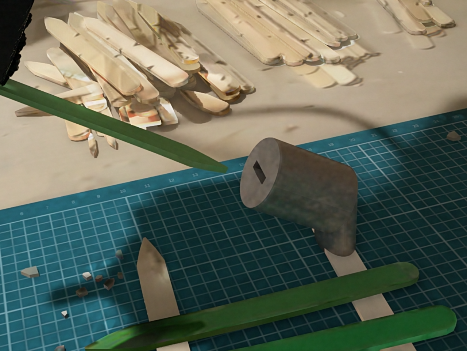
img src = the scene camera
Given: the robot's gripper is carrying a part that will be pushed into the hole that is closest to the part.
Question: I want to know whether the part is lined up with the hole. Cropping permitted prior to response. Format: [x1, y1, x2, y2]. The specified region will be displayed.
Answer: [120, 80, 310, 270]
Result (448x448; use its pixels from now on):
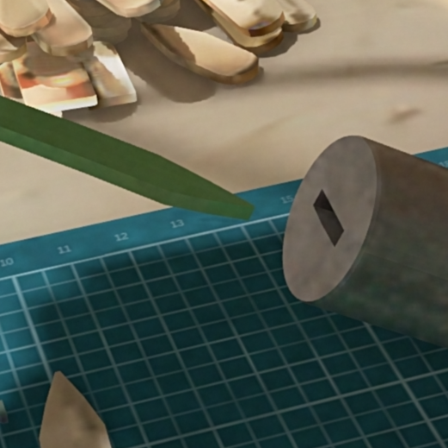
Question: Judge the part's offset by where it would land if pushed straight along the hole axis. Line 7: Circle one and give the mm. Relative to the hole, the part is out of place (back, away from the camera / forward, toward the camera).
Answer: Back, away from the camera, 8.0 mm
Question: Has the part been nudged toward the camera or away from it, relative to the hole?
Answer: Away from it
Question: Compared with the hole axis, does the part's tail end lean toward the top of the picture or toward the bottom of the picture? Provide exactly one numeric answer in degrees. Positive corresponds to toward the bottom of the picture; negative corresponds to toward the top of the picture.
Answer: -2
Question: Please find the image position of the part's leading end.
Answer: (251, 213)
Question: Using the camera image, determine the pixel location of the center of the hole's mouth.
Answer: (328, 217)
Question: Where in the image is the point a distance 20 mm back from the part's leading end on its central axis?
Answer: (125, 165)
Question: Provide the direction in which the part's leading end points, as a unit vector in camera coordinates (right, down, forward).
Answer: [0.85, 0.31, 0.42]
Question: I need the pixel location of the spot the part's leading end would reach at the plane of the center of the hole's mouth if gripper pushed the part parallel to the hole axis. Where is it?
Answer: (296, 228)
